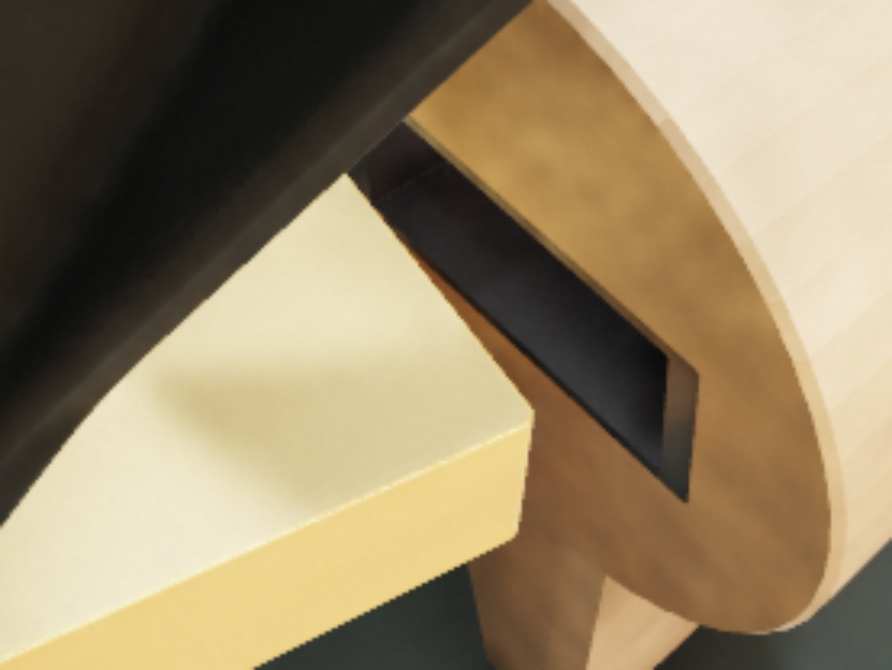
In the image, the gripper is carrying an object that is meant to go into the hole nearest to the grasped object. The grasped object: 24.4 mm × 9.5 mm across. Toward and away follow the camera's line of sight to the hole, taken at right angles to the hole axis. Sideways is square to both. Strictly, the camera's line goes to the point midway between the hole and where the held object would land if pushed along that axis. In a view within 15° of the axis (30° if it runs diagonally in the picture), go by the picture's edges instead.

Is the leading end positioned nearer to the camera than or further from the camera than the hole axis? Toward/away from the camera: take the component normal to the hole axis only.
further
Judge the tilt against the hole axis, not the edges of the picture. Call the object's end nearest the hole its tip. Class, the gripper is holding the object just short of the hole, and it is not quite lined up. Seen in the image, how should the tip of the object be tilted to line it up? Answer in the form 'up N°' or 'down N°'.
up 13.6°
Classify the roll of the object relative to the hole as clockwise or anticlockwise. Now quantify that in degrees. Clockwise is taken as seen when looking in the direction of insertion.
5.3 degrees anticlockwise
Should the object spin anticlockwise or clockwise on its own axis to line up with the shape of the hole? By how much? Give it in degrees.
5.3 degrees clockwise
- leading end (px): x=426, y=338
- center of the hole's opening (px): x=507, y=274
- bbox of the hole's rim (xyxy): [356, 78, 668, 471]
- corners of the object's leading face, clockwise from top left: x=334, y=156, x=542, y=418, x=525, y=534, x=328, y=270
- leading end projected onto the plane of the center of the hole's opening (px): x=489, y=294
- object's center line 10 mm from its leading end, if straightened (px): x=266, y=447
